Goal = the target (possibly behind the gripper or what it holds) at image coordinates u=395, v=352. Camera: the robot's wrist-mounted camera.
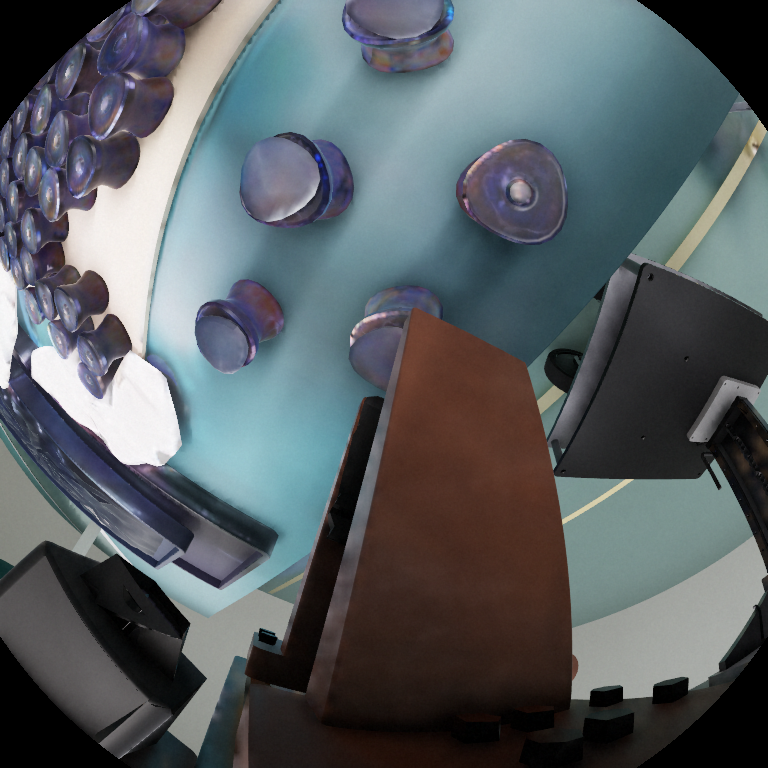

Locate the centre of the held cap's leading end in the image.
(392, 361)
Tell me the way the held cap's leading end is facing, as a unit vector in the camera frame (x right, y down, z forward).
[0.26, -0.66, 0.71]
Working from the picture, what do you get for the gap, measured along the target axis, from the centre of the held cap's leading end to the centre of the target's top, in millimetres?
5.4 mm
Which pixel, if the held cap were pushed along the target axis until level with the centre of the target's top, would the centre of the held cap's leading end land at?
(395, 349)
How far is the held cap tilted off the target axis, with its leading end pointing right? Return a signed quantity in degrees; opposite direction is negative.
+4.1
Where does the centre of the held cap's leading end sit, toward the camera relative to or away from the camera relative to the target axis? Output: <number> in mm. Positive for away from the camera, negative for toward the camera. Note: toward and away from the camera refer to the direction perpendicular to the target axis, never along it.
-0.7
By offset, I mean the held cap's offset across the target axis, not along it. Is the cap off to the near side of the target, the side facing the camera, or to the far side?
near
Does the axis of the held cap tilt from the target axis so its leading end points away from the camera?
no
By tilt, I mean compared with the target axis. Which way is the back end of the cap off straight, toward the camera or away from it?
Away from the camera, by 8.2°.
